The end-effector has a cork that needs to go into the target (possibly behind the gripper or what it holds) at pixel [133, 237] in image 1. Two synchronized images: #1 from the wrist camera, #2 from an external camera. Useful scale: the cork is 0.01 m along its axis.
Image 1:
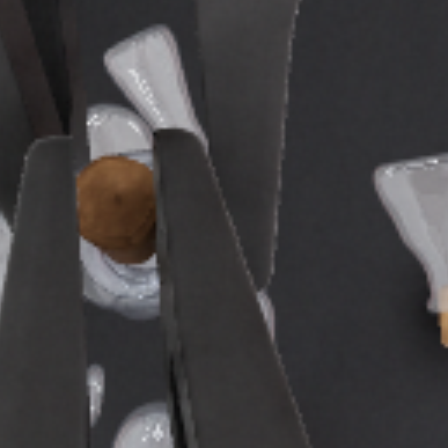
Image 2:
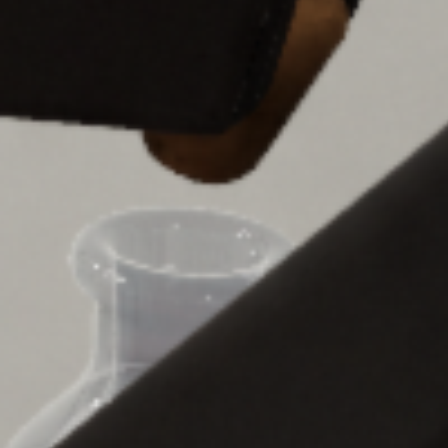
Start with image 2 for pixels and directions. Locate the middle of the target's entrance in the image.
[187, 243]

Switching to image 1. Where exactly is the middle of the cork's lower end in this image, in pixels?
[133, 236]

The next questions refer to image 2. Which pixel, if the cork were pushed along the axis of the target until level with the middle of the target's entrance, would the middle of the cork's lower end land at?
[185, 249]

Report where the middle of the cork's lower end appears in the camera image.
[190, 158]

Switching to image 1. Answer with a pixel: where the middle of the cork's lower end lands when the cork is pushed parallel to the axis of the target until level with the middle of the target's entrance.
[139, 234]

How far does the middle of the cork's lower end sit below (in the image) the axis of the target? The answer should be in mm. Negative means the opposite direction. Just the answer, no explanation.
-0.3

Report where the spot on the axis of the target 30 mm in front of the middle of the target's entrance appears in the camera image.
[75, 254]

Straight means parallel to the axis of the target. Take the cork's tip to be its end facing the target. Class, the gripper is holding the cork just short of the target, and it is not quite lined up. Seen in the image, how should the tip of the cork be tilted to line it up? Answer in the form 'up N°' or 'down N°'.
up 18°

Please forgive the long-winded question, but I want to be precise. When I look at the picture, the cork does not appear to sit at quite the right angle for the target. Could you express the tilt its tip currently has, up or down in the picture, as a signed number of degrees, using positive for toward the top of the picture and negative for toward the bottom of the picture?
-18°

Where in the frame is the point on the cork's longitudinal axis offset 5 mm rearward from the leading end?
[122, 218]

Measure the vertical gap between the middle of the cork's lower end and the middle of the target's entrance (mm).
4.3

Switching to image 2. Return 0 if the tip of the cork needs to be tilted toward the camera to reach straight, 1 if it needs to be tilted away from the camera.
0

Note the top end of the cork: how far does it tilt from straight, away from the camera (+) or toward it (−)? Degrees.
-7°

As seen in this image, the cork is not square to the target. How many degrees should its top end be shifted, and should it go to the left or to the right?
17 degrees, to the left

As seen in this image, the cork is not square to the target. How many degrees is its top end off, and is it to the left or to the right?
17 degrees, to the right
